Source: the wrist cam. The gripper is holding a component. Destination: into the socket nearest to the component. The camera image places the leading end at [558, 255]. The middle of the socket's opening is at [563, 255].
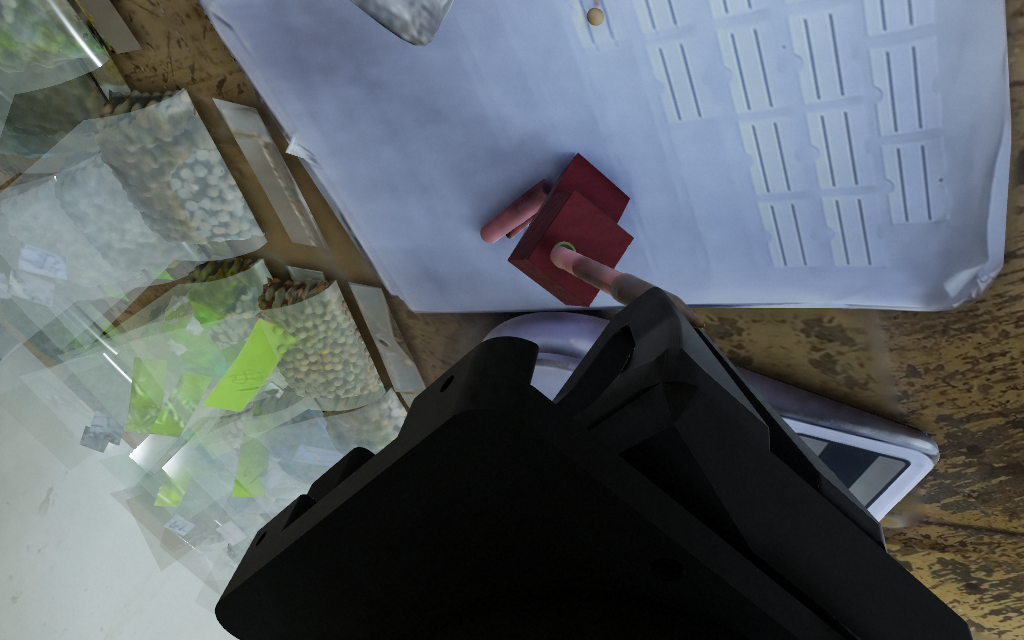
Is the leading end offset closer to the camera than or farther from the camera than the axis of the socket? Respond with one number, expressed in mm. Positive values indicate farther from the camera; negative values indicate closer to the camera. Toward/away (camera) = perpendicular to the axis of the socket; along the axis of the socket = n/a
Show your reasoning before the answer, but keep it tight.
Leading end at [558, 255], socket at [563, 255]
Gap along the axis ≈ 3.0 mm
Pushed straight in, it lands at [555, 255]
Its miss has a component of 8.3 px closer to the camera
Scale that way ≈ 2.6 px/mm
Offset = 8.3 / 2.6 = 3.2 mm
=> -3.2
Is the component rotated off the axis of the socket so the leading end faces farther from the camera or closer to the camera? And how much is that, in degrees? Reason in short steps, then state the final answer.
Leading end at [558, 255]
50 mm back along its center line: [600, 275]
If it were straight, that would be at [621, 251]
The difference has a component of 21.0 px closer to the camera
At about 3.09 px/mm, that's 21.0 / 3.09 = 6.8 mm
Its tail end leans asin(6.8 / 50) = 8° that way, so its leading end points farther from the camera
=> farther, 8°
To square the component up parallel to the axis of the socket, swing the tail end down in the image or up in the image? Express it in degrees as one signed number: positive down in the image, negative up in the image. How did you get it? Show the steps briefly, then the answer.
Leading end at [558, 255]
50 mm back along its center line: [600, 275]
If it were straight, that would be at [621, 251]
The difference has a component of 23.3 px down in the image
At about 3.39 px/mm, that's 23.3 / 3.39 = 6.9 mm
Its tail end leans asin(6.9 / 50) = 8° that way, so its leading end points up in the image
=> -8
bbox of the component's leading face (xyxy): [549, 245, 568, 264]
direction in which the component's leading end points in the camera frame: [-0.19, -0.20, 0.96]
